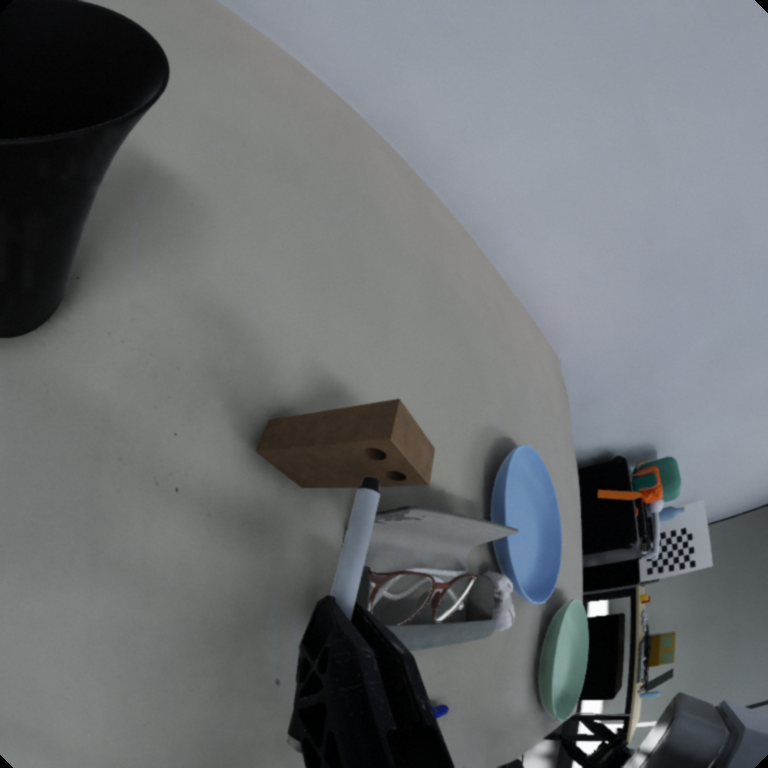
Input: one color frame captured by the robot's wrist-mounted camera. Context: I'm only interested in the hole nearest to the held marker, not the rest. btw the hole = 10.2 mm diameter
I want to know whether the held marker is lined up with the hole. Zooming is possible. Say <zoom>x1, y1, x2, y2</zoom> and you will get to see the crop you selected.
<zoom>300, 430, 460, 590</zoom>
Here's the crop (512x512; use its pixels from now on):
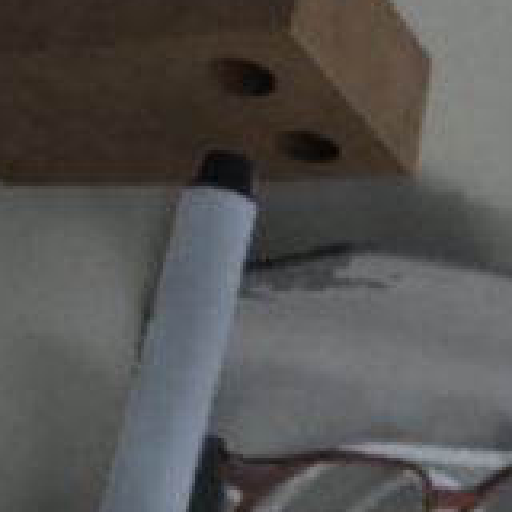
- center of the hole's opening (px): [238, 77]
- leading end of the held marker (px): [229, 159]
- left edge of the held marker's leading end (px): [201, 153]
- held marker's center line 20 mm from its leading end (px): [194, 306]
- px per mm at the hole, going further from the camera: 3.5
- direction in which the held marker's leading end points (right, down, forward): [0.20, -0.77, 0.61]
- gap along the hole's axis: 1.30 cm
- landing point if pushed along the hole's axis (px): [250, 72]

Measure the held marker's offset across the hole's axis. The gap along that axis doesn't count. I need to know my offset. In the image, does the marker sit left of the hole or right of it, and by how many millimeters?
Right of it, 1.4 mm

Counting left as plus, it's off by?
-1.4 mm

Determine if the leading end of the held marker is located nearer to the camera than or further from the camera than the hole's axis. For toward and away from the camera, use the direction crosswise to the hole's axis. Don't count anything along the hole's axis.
nearer
